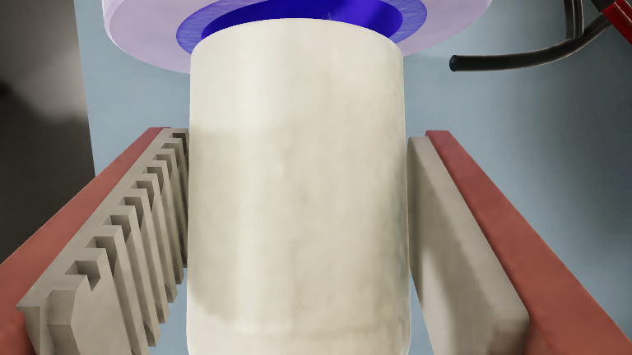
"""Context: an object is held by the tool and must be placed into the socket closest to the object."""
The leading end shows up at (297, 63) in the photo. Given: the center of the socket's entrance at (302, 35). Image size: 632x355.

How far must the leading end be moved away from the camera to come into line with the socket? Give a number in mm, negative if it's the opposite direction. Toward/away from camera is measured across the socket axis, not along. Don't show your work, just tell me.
7
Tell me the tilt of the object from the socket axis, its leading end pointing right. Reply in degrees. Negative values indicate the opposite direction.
5
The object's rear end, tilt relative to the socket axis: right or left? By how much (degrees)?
Left, 5°
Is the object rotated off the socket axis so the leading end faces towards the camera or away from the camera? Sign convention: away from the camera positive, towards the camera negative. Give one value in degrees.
6
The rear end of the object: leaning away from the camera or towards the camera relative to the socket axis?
Towards
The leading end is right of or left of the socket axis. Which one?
Left
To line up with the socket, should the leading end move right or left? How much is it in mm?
Right, 1 mm
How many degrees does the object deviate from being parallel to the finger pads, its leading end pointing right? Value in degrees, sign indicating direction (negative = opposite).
-1
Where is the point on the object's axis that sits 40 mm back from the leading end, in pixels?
(299, 297)
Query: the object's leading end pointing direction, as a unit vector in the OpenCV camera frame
[-0.01, -0.99, 0.11]
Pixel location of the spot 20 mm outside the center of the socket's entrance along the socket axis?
(313, 140)
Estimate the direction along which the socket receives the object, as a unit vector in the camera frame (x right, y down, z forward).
[-0.10, -1.00, 0.00]
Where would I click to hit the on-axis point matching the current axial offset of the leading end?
(306, 71)
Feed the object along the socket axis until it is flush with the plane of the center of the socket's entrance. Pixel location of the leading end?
(293, 24)
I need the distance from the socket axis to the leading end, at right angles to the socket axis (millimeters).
7 mm
